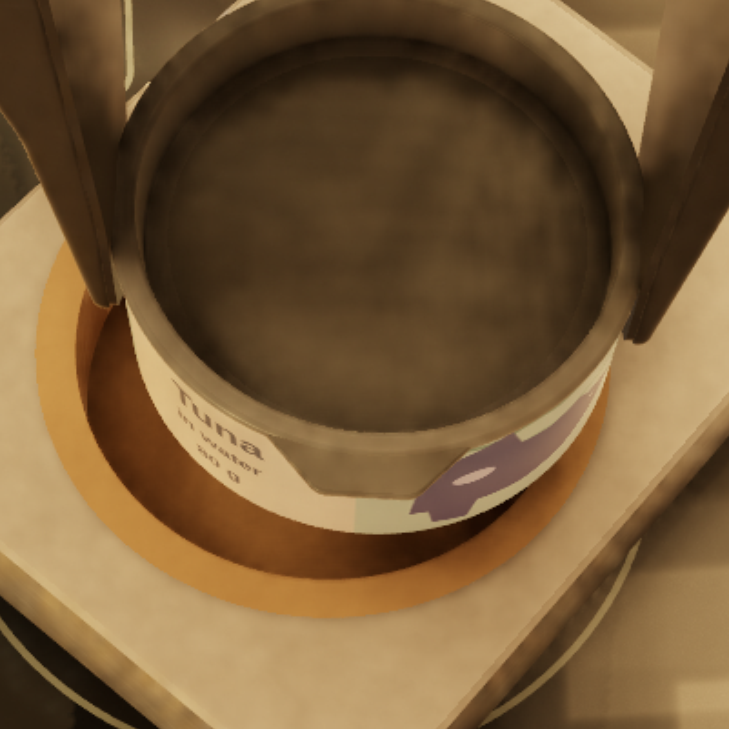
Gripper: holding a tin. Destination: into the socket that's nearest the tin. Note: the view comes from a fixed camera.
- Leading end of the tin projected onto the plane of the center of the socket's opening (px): [373, 335]
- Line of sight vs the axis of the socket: 25.9 degrees
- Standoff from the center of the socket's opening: 0.84 cm
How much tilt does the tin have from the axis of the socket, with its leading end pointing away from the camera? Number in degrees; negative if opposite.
1.1
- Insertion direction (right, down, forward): [-0.11, 0.34, 0.93]
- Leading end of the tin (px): [375, 308]
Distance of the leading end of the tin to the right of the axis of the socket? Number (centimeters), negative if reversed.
0.62
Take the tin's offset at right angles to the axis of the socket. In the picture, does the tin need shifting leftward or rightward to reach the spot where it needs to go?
It needs shifting leftward.
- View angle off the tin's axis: 25.9 degrees
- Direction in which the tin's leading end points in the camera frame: [-0.10, 0.32, 0.94]
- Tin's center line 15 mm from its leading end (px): [378, 256]
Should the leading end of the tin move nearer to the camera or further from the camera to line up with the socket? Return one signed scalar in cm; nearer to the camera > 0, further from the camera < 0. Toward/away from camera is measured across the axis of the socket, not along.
0.21
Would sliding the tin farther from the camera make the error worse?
Yes
